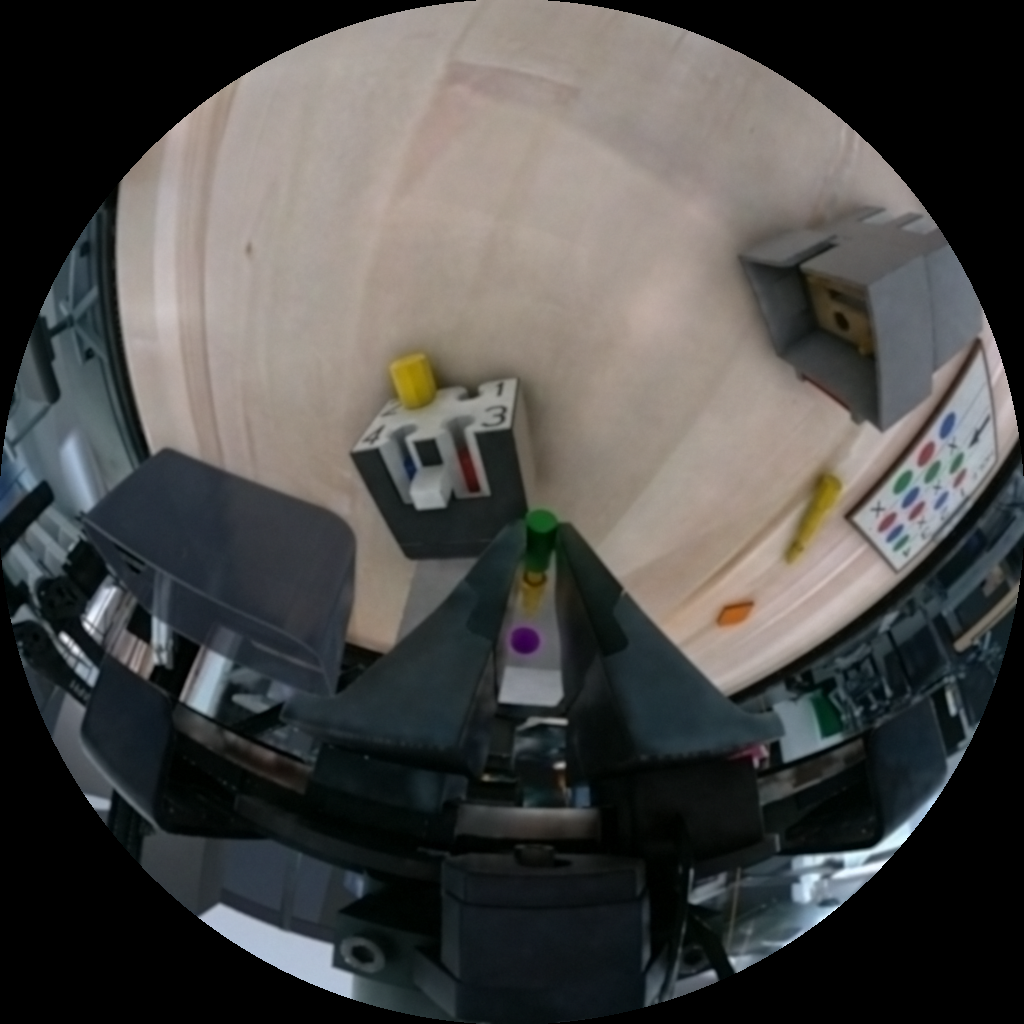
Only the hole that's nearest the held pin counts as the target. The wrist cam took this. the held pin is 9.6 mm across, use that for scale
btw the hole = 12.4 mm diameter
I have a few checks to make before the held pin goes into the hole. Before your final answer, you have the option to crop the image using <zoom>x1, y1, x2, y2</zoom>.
<zoom>470, 550, 590, 670</zoom>
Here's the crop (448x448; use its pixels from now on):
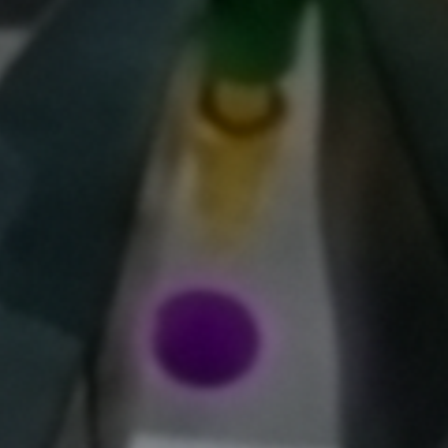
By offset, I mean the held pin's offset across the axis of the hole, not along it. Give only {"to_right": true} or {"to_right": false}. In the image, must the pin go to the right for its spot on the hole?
{"to_right": true}
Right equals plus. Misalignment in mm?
-0.9 mm
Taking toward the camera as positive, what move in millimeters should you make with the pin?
1.8 mm
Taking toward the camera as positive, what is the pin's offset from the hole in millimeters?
-1.8 mm
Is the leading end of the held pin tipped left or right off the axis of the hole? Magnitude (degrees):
4° right
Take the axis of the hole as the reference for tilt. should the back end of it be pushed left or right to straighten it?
right
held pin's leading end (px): (220, 253)
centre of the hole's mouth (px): (204, 338)
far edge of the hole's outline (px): (216, 294)
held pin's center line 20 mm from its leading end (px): (234, 150)
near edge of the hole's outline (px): (191, 383)
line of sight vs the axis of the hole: 26°
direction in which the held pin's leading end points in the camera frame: [-0.03, 0.73, 0.68]
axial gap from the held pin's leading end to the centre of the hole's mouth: 18.0 mm
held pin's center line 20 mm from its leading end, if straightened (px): (247, 154)
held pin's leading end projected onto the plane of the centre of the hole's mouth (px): (200, 323)
